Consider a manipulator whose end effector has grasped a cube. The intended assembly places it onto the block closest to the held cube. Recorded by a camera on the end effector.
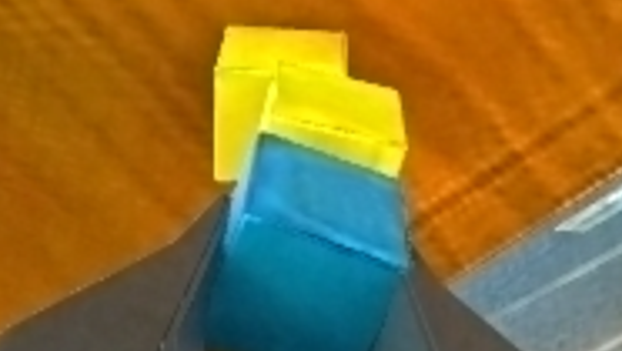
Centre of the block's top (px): (318, 197)
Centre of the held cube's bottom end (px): (304, 218)
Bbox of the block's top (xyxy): [233, 113, 409, 274]
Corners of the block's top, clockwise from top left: (264, 113), (409, 145), (367, 274), (233, 245)
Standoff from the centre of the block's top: 14.0 mm
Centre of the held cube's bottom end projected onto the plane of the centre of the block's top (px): (306, 183)
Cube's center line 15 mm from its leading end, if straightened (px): (301, 261)
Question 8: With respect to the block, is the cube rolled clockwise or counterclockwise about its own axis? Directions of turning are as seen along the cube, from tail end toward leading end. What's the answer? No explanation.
Clockwise
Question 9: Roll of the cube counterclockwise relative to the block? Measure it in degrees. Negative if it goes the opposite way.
-8
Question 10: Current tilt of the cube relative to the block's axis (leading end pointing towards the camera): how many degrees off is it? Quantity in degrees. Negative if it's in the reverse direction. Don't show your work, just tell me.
1
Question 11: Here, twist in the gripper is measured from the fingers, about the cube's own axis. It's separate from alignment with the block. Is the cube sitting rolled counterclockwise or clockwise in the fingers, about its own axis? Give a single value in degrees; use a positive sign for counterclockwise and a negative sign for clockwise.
-12
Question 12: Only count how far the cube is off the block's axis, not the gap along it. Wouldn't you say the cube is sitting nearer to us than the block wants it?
Yes
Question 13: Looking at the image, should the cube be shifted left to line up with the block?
No
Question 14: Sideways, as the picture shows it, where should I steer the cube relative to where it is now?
Further right
